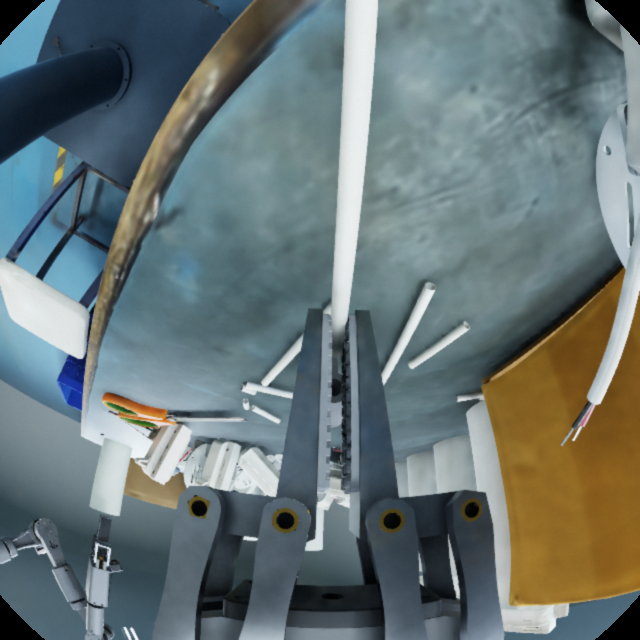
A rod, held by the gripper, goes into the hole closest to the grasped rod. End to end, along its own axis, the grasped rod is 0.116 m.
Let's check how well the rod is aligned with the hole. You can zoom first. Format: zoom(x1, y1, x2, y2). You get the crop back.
zoom(240, 300, 380, 440)
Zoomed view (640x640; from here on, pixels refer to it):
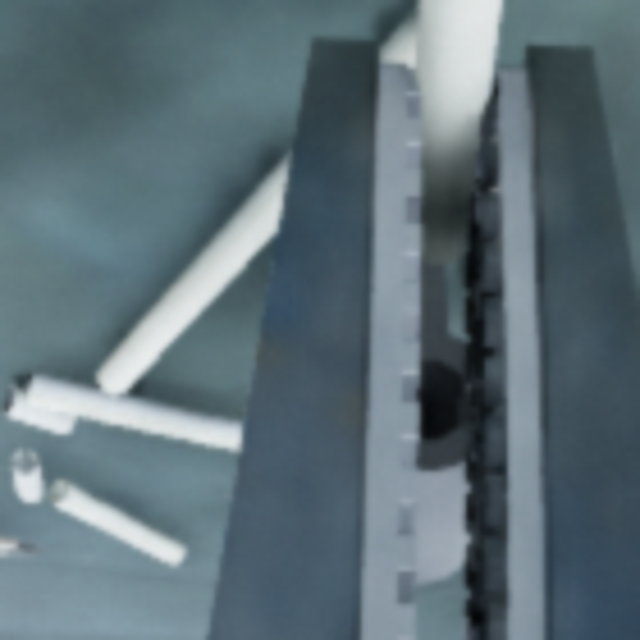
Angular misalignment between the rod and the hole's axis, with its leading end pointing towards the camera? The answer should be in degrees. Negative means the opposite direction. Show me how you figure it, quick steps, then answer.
Leading end at (437, 237)
20 mm back along its center line: (452, 84)
If it were straight, that would be at (446, 86)
The difference has a component of 2.3 px away from the camera
At about 11.24 px/mm, that's 2.3 / 11.24 = 0.2 mm
Its rear end leans asin(0.2 / 20) = 1° that way, so its leading end points towards the camera
=> 1
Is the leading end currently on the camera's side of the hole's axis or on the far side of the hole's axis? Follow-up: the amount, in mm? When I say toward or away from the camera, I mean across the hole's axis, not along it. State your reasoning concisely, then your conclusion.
Leading end at (437, 237), hole at (424, 399)
Gap along the axis ≈ 39.2 mm
Pushed straight in, it lands at (424, 429)
Its miss has a component of 30.0 px towards the camera
Scale that way ≈ 8.39 px/mm
Offset = 30.0 / 8.39 = 3.6 mm
=> camera's side, 3.6 mm
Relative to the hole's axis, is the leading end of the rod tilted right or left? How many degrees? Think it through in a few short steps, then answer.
Leading end at (437, 237)
20 mm back along its center line: (452, 84)
If it were straight, that would be at (446, 86)
The difference has a component of 6.4 px right
At about 14.33 px/mm, that's 6.4 / 14.33 = 0.4 mm
Its rear end leans asin(0.4 / 20) = 1° that way, so its leading end points left
=> left, 1°
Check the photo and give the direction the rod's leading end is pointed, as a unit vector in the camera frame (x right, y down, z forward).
[-0.01, 0.62, 0.78]
